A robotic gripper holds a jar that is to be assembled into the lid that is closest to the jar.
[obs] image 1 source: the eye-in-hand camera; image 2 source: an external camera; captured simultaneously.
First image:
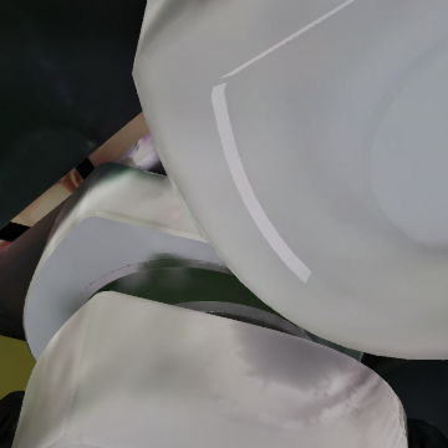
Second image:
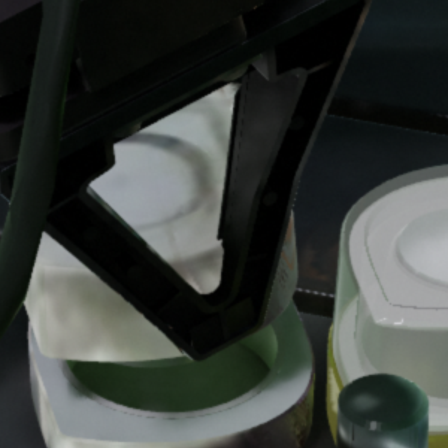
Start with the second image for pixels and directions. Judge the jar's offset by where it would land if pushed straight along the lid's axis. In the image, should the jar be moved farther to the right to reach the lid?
Yes

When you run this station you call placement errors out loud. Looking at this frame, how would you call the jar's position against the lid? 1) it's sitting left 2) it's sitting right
1

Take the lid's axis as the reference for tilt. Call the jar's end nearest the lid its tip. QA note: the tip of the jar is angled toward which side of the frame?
Right

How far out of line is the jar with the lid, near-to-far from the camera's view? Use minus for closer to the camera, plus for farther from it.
+3.8 mm

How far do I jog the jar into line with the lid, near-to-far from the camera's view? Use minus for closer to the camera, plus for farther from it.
-3.8 mm
